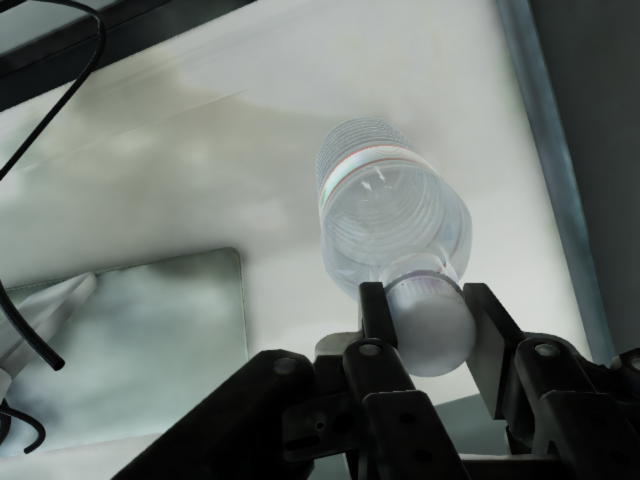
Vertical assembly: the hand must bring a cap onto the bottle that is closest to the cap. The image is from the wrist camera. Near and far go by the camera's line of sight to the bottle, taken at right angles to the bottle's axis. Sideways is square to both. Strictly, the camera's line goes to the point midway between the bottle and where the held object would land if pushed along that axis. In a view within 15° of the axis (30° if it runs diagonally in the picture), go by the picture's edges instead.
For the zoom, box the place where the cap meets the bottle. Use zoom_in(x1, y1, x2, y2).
zoom_in(330, 230, 500, 400)
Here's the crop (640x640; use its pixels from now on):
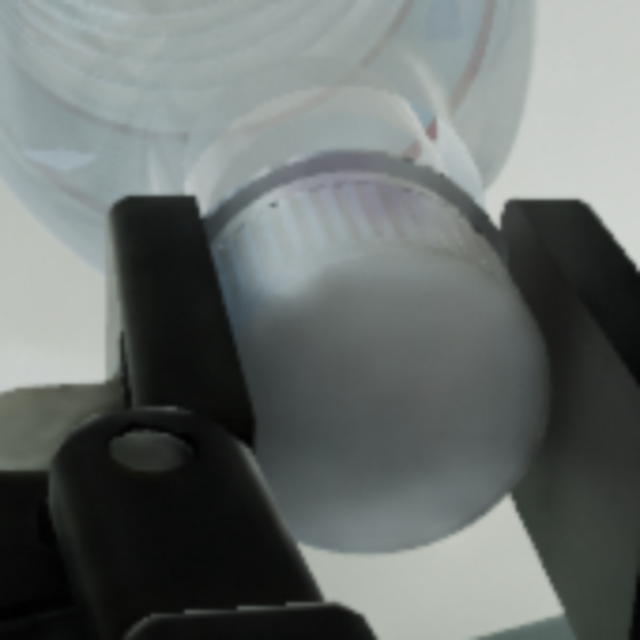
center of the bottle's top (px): x=330, y=230
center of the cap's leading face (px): x=339, y=307
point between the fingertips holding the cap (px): x=335, y=306
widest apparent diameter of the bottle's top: 263 px
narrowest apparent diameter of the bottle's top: 231 px
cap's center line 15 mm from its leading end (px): x=375, y=398
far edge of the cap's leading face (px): x=399, y=448
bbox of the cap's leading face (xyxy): [165, 146, 513, 461]
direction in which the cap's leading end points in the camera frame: [-0.01, -0.32, 0.95]
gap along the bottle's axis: 15.5 mm
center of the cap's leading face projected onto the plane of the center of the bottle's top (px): x=304, y=223
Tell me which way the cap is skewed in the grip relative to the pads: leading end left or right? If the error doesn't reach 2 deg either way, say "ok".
ok
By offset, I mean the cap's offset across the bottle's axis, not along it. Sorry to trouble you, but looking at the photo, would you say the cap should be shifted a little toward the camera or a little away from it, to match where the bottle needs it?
away
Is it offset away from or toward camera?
Toward
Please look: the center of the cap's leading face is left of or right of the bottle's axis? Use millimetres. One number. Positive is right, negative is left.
-1.8
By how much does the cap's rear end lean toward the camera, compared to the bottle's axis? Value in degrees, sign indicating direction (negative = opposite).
2.1
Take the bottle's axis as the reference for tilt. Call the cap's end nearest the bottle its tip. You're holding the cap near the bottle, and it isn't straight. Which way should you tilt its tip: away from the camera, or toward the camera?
toward
